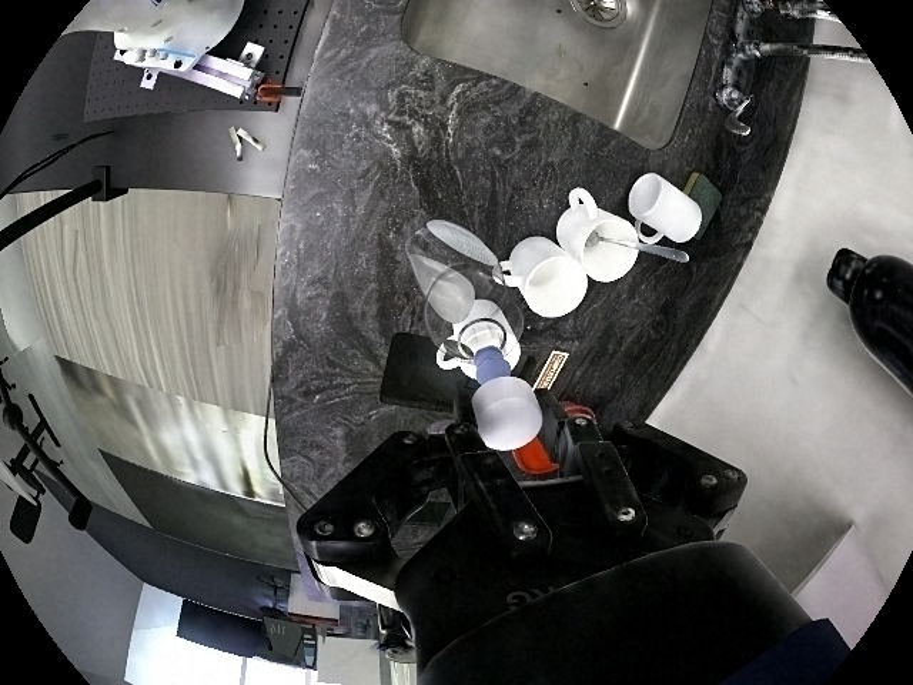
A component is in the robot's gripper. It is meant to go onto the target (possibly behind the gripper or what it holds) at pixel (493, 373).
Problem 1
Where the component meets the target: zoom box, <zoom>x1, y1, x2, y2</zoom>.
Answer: <zoom>440, 320, 590, 470</zoom>
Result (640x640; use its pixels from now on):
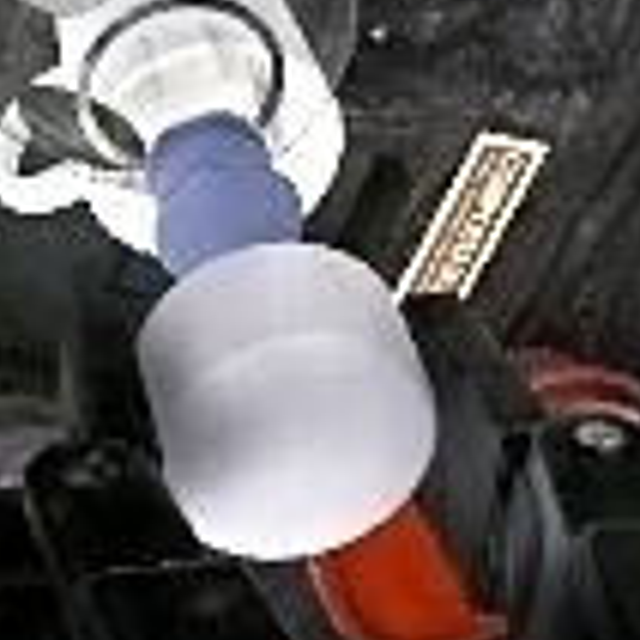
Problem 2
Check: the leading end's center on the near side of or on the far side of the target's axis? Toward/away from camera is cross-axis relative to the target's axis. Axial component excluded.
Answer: near side
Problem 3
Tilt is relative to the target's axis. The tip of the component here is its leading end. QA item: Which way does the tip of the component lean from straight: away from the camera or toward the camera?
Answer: The tip leans 7° away from the camera.
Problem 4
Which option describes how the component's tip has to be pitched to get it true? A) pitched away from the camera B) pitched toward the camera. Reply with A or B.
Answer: B
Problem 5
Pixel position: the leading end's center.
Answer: (269, 358)
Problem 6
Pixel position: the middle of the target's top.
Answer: (229, 230)
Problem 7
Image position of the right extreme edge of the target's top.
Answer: (305, 204)
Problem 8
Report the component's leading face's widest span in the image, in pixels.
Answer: 276
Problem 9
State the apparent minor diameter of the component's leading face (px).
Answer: 214
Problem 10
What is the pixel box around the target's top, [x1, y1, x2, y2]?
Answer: [153, 166, 305, 289]
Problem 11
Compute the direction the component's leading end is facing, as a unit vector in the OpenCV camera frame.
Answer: [-0.08, -0.46, 0.89]
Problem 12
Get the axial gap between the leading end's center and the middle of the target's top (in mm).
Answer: 28
